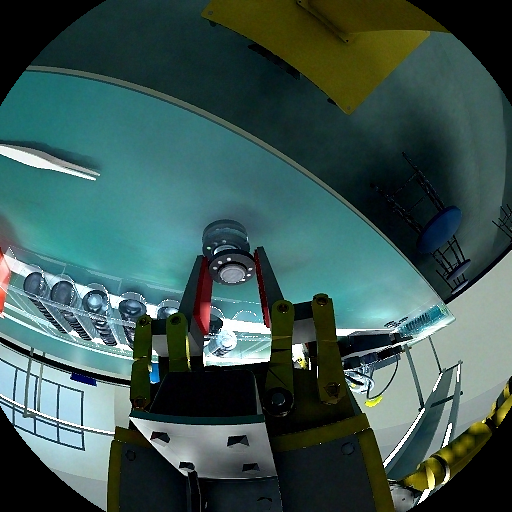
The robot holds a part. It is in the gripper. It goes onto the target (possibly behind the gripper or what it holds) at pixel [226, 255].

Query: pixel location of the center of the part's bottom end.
(232, 265)

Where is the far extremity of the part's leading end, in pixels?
(232, 280)

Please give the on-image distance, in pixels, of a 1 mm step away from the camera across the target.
0.9

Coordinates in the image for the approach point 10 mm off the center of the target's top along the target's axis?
(226, 266)

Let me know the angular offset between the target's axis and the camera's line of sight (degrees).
50.1 deg

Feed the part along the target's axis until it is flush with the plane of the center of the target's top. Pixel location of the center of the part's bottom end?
(231, 261)

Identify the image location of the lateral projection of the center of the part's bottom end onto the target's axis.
(226, 259)

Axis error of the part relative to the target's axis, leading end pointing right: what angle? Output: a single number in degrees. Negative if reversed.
0.1

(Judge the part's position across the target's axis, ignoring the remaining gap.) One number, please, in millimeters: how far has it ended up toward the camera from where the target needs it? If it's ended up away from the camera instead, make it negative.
-7.7 mm

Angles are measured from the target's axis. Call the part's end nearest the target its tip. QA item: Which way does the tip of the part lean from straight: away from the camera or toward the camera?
The tip leans 5.5° away from the camera.

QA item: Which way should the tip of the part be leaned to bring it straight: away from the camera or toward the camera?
The tip should be leaned 5.5° toward the camera.
